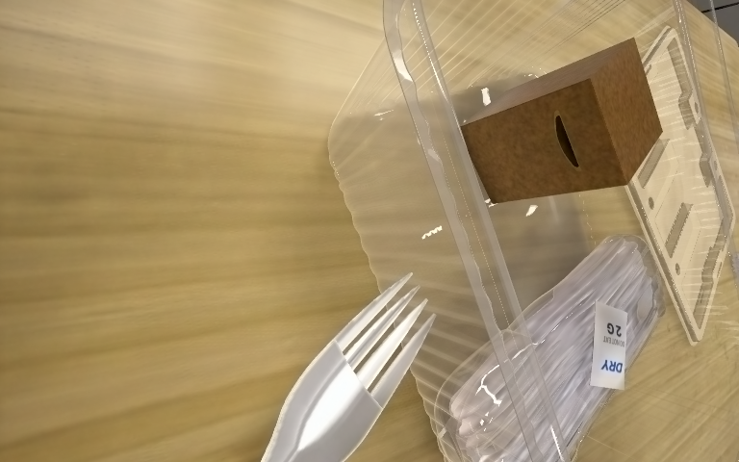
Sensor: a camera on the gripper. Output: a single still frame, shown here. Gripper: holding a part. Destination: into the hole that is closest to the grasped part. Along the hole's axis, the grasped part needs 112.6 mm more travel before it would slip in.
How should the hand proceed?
Swing the part's back end 3.3 degrees left and 6.7 degrees away from the camera, pivoting on its leading end. Shift the part 0.7 mm away from the camera. Then slide it straight in.
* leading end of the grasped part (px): (423, 292)
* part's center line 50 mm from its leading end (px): (320, 419)
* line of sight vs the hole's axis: 32.3 degrees
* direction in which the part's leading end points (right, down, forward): [0.59, -0.53, 0.61]
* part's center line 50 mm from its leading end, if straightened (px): (309, 414)
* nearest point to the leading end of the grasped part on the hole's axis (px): (423, 293)
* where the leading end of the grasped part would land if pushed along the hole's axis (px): (565, 141)
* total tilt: 7.4 degrees
